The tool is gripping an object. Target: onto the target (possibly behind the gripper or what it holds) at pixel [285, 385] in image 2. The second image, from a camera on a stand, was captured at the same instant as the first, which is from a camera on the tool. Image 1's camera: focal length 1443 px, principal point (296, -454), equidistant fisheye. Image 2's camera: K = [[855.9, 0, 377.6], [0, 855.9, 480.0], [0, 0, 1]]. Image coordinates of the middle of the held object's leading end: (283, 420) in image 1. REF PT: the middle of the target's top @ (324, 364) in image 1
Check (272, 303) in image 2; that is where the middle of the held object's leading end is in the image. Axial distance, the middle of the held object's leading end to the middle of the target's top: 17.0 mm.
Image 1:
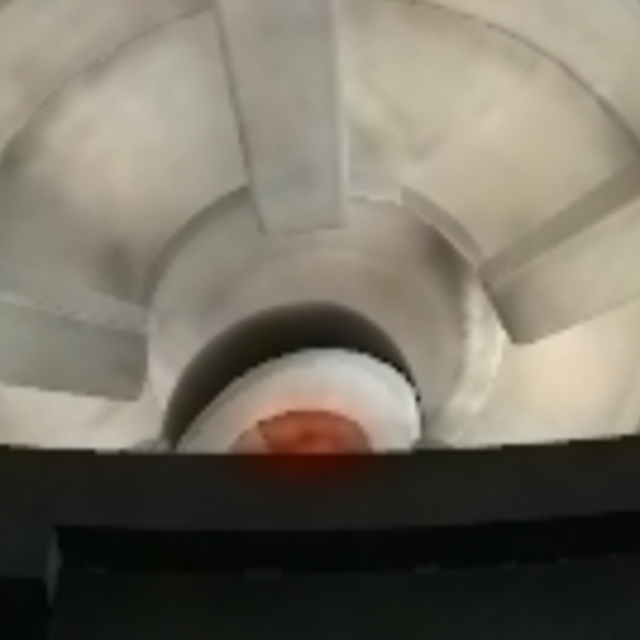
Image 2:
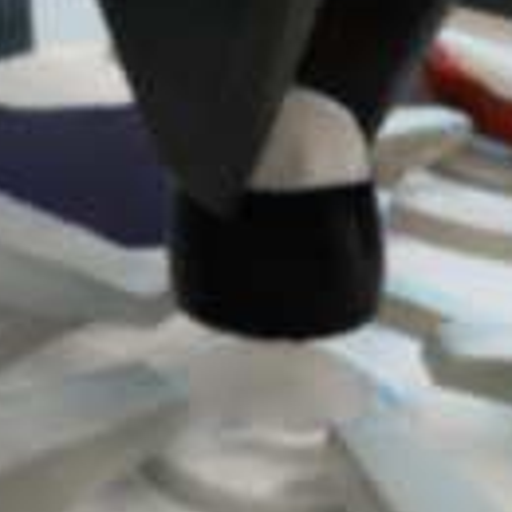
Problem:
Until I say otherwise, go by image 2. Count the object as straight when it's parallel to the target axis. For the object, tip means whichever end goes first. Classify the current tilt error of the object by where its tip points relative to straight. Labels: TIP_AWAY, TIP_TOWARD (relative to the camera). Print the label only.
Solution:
TIP_TOWARD
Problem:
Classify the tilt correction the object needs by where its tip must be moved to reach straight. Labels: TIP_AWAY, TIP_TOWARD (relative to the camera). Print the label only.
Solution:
TIP_AWAY
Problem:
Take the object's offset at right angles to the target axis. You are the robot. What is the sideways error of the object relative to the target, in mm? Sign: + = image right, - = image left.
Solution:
-3.3 mm
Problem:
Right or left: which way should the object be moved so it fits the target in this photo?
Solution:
right
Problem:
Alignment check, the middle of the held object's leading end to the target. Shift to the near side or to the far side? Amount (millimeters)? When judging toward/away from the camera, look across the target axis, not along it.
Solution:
4.8 mm to the far side
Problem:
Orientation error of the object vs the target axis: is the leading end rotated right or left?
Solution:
Right
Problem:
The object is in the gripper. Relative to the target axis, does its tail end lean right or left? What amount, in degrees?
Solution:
6 degrees left
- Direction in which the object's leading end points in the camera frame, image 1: [-0.10, 0.30, 0.95]
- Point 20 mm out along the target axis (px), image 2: (298, 273)
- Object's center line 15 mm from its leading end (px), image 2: (271, 199)
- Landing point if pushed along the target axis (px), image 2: (263, 399)
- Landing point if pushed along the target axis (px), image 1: (280, 365)
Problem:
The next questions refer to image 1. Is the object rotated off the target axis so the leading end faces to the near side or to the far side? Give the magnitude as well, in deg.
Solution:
9 degrees to the far side
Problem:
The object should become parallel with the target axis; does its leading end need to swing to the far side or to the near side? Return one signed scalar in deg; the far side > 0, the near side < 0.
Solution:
-9
